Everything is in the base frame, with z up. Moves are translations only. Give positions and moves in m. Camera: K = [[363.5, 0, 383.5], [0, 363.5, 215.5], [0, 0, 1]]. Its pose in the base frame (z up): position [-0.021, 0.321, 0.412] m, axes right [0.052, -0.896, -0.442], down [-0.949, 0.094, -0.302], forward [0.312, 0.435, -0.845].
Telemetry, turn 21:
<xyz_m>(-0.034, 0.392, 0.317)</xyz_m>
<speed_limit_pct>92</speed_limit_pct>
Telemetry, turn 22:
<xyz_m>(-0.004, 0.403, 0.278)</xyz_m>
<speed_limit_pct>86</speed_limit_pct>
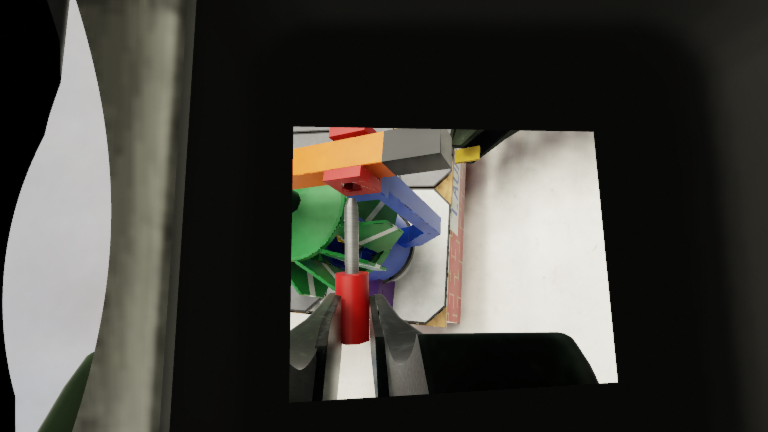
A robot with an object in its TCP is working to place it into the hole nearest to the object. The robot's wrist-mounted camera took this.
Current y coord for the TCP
0.403 m

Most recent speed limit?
86%

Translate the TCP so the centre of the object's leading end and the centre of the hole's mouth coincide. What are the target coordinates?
(0.000, 0.401, 0.280)
